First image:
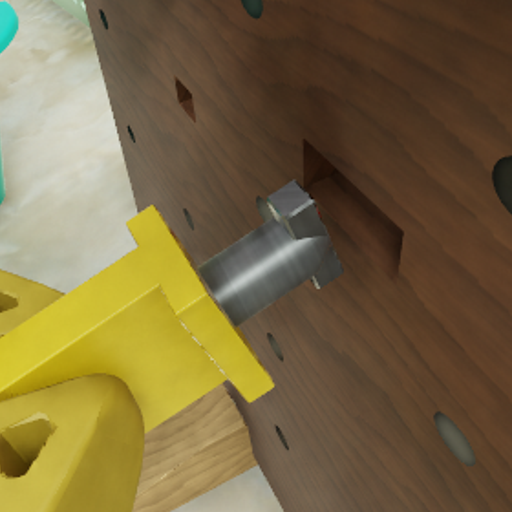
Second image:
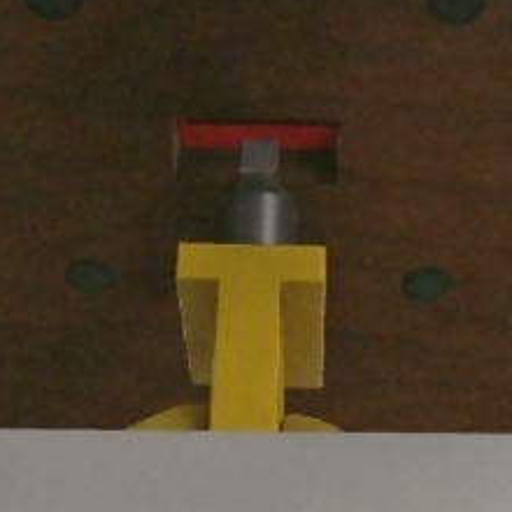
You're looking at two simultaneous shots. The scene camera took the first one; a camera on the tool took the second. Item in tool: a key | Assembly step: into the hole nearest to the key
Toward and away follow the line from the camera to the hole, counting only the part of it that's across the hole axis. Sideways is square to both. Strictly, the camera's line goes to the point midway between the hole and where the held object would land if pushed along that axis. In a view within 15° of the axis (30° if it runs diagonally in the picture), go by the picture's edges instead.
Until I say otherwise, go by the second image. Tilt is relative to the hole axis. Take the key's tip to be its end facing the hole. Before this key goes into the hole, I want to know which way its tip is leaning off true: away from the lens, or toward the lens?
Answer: Toward the lens

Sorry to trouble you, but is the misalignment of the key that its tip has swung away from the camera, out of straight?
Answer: No

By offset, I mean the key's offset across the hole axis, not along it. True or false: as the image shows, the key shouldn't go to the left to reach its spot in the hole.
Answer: False
